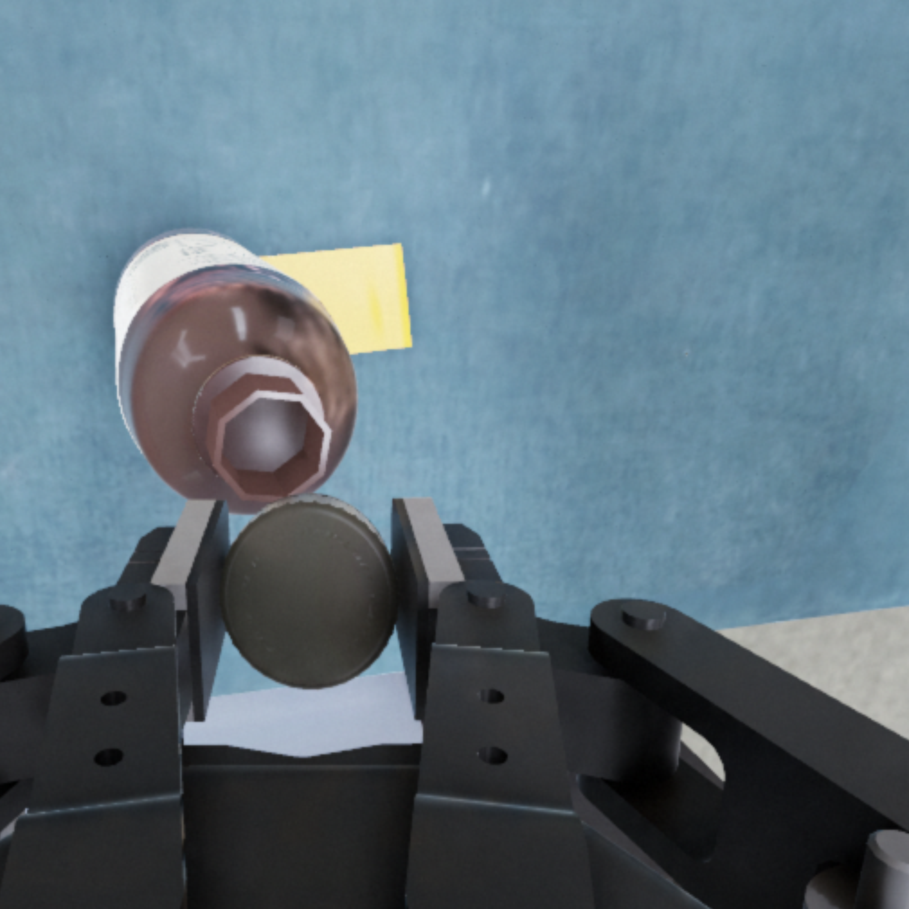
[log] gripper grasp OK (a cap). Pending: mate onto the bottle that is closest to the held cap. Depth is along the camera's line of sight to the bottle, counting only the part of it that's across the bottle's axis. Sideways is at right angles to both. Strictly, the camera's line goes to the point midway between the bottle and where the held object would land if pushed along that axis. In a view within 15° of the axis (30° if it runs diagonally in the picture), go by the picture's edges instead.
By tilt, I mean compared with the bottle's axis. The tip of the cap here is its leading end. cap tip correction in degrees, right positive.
-4.1
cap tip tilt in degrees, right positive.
4.1
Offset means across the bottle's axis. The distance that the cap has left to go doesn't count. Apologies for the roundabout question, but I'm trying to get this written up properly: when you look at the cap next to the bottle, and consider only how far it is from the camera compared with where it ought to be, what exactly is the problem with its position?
It's too far from the camera
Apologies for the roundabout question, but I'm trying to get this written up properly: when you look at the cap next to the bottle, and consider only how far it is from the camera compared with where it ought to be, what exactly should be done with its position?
Move it closer to the camera
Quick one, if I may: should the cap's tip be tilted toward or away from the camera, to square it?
Toward
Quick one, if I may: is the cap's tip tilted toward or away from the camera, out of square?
Away
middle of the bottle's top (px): (272, 448)
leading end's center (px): (311, 578)
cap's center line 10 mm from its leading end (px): (310, 587)
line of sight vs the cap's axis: 8.7 degrees
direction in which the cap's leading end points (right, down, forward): [0.03, 0.01, 1.00]
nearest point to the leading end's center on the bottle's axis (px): (301, 495)
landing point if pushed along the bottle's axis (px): (281, 520)
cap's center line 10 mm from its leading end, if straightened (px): (324, 603)
